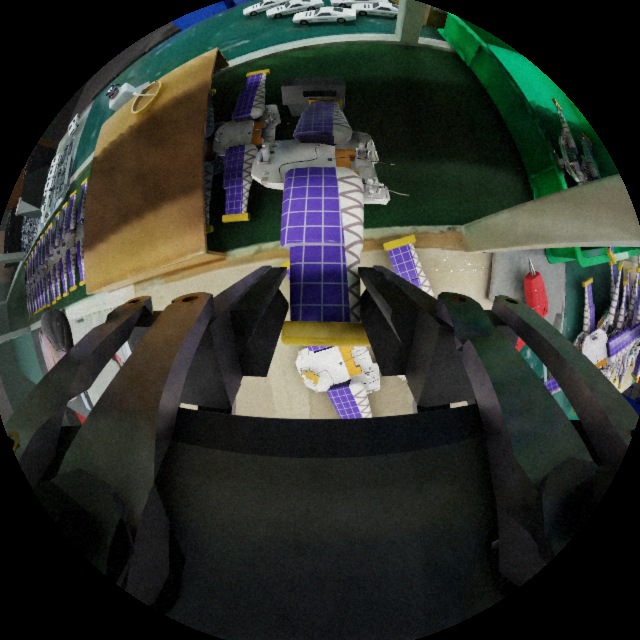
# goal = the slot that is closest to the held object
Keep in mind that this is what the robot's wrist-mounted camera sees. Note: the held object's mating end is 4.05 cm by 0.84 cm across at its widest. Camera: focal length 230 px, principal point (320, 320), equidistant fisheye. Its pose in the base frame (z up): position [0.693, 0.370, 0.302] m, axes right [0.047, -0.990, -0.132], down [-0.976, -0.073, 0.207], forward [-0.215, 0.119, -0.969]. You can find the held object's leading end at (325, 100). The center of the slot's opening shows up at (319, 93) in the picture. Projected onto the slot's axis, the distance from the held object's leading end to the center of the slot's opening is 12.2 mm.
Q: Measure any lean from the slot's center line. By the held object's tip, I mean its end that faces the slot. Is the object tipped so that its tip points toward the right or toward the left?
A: Its tip points toward the right.

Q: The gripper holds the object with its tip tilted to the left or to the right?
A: The tip is tilted to the right.

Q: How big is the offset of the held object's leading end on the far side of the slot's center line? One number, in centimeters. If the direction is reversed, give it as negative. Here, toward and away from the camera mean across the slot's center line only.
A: 0.7

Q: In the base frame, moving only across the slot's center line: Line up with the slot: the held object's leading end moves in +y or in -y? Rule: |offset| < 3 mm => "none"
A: +y

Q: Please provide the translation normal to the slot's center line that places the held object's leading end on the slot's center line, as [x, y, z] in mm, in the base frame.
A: [1.7, 5.1, 6.4]

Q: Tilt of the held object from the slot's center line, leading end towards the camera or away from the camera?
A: away

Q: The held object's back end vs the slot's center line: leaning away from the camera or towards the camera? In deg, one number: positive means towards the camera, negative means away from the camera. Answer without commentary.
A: 8

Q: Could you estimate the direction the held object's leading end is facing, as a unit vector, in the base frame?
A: [0.86, 0.10, -0.50]

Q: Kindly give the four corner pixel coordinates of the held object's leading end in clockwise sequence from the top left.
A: (308, 97), (341, 98), (341, 104), (308, 102)

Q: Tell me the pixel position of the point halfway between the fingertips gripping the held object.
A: (322, 287)

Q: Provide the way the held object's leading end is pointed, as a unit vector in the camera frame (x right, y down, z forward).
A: [0.01, -0.95, 0.31]

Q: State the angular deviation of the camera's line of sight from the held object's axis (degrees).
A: 17 degrees

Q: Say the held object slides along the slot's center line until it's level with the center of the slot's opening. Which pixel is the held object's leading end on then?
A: (324, 97)

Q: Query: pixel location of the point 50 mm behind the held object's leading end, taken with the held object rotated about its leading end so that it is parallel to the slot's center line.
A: (329, 117)
